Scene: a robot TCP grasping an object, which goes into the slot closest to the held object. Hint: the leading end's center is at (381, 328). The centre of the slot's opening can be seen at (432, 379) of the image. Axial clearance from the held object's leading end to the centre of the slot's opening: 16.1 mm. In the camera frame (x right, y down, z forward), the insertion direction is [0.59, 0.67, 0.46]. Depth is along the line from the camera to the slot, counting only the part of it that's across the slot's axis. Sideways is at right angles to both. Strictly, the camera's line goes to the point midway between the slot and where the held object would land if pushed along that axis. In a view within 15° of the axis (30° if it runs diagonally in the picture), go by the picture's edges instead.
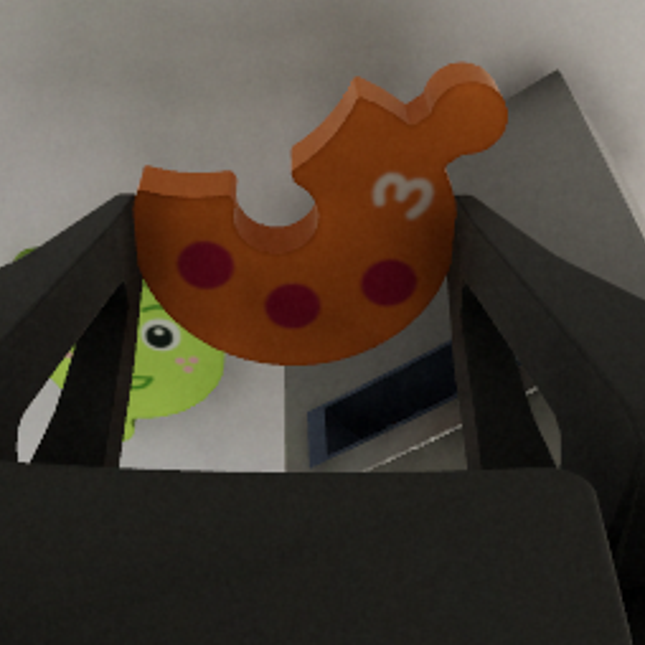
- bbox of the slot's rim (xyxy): [324, 296, 553, 456]
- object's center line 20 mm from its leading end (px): (311, 244)
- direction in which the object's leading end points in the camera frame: [0.58, 0.72, 0.38]
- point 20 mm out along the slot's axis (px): (369, 312)
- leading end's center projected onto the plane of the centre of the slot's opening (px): (431, 380)

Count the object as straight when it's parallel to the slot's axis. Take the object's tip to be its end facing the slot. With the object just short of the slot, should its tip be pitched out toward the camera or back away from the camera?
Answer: Back away from the camera

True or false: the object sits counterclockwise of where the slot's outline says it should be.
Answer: True.
